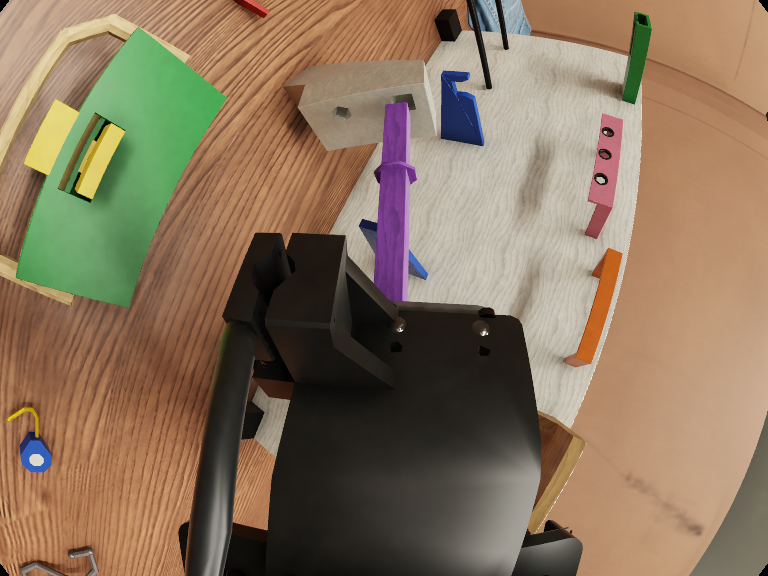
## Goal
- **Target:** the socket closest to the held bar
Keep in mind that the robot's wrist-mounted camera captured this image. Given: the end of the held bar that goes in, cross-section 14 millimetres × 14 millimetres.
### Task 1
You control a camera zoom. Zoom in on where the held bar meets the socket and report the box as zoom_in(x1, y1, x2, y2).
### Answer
zoom_in(350, 80, 460, 190)
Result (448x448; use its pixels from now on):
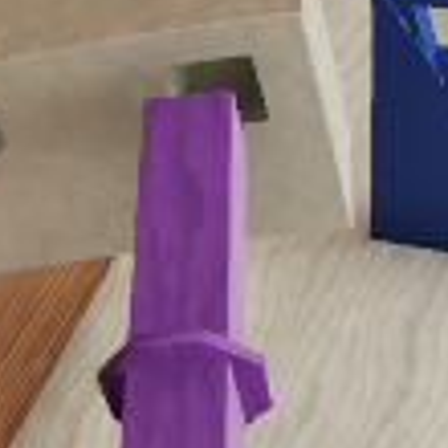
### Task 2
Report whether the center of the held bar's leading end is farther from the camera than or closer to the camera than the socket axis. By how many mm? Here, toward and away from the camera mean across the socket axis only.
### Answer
0 mm
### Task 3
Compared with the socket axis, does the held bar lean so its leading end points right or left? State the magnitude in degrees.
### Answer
Left, 1°
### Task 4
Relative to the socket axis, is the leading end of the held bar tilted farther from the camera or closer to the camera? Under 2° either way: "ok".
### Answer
ok
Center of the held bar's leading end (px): (196, 124)
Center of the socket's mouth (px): (215, 93)
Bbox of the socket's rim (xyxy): [158, 54, 270, 131]
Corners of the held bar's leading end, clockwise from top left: (144, 98), (232, 88), (246, 149), (162, 158)
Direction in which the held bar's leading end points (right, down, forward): [0.05, -0.96, 0.29]
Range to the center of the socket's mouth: 23.0 cm
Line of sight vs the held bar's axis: 42°
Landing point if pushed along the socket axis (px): (198, 91)
